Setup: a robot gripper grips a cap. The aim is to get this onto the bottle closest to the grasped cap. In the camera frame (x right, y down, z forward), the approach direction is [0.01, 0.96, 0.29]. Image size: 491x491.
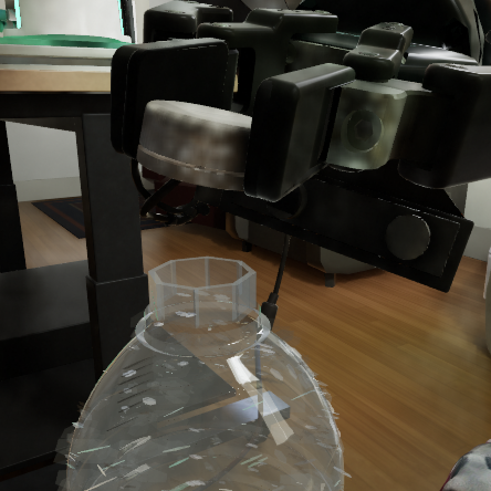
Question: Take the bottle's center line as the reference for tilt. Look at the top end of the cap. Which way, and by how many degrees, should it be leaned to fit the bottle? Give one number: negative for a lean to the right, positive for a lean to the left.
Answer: +12°

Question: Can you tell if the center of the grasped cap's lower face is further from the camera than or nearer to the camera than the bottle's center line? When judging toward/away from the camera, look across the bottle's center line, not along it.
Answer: further

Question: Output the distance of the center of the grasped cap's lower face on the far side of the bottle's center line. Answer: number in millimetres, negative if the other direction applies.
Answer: 5

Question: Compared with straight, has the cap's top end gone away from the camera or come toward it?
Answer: Toward
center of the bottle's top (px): [201, 271]
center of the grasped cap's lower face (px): [203, 170]
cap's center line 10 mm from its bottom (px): [212, 123]
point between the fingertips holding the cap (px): [189, 126]
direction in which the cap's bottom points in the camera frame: [-0.21, 0.91, 0.35]
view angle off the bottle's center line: 72 degrees
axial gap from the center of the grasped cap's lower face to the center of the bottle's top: 21 mm
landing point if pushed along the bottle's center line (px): [206, 264]
